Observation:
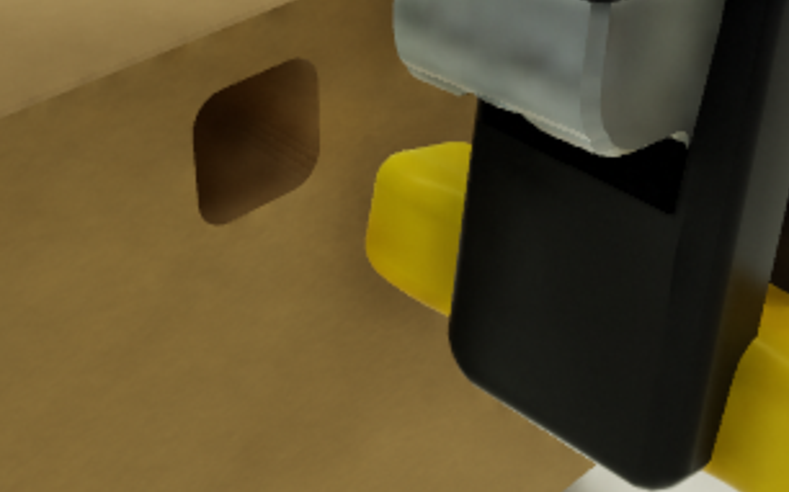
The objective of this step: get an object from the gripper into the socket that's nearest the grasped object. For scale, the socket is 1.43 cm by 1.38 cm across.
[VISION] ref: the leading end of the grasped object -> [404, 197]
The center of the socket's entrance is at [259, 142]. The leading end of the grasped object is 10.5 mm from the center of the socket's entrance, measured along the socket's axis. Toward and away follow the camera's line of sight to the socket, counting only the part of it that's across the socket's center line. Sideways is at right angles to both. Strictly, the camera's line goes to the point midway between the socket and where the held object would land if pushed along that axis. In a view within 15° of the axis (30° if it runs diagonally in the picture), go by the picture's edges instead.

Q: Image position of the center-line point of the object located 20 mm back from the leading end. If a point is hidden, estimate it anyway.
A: [581, 292]
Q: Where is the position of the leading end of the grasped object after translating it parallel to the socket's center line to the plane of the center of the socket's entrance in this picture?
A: [325, 152]
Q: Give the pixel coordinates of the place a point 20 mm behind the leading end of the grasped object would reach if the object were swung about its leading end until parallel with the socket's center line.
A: [582, 300]
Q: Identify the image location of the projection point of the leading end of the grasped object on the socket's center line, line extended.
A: [338, 189]
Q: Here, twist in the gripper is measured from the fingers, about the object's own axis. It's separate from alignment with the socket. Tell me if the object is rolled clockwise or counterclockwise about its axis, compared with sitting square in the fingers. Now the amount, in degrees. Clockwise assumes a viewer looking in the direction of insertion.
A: 5.4 degrees clockwise
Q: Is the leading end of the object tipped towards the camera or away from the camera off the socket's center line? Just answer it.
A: away
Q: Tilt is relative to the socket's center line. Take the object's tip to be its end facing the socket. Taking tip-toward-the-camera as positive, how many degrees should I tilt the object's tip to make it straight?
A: 2.4 degrees
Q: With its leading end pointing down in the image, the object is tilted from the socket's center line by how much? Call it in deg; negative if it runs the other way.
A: 1.4
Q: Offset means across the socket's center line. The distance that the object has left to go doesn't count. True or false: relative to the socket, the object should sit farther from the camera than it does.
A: False
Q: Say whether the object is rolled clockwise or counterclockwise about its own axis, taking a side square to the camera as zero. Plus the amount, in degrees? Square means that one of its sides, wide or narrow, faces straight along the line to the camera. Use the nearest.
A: 28.1 degrees counterclockwise
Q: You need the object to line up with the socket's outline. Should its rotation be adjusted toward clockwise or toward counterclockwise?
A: It should be adjusted toward counterclockwise.
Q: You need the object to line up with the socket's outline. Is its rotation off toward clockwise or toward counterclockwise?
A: It's off toward clockwise.
